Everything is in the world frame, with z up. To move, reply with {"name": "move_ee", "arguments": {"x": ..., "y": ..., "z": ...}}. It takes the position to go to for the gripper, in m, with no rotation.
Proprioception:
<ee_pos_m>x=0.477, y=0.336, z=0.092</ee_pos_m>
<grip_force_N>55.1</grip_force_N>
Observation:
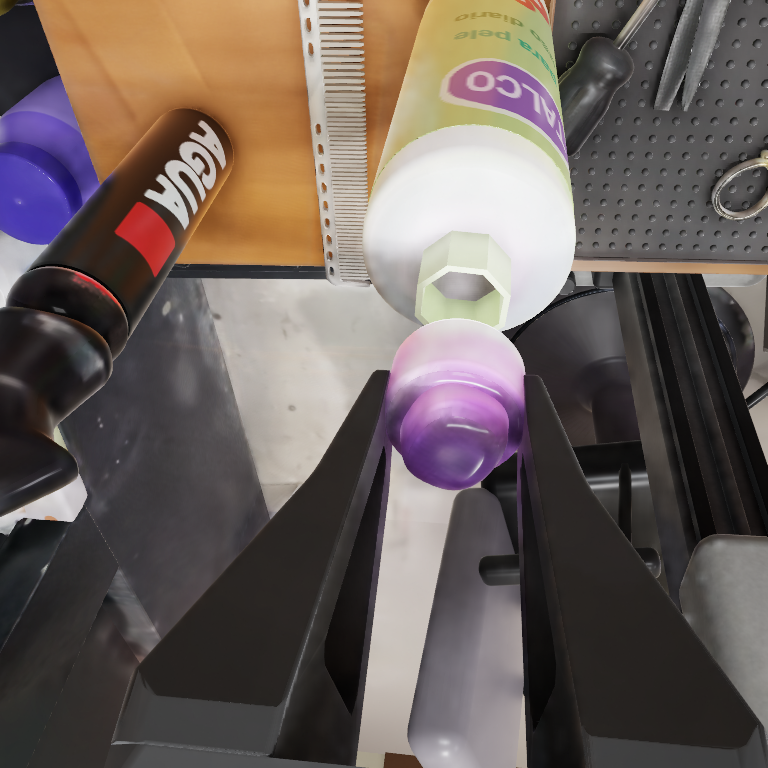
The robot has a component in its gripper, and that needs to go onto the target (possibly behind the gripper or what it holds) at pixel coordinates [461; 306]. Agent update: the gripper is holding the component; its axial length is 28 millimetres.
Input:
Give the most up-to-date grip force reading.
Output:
55.1 N
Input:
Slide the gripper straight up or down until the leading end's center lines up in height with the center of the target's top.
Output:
{"name": "move_ee", "arguments": {"x": 0.477, "y": 0.336, "z": 0.072}}
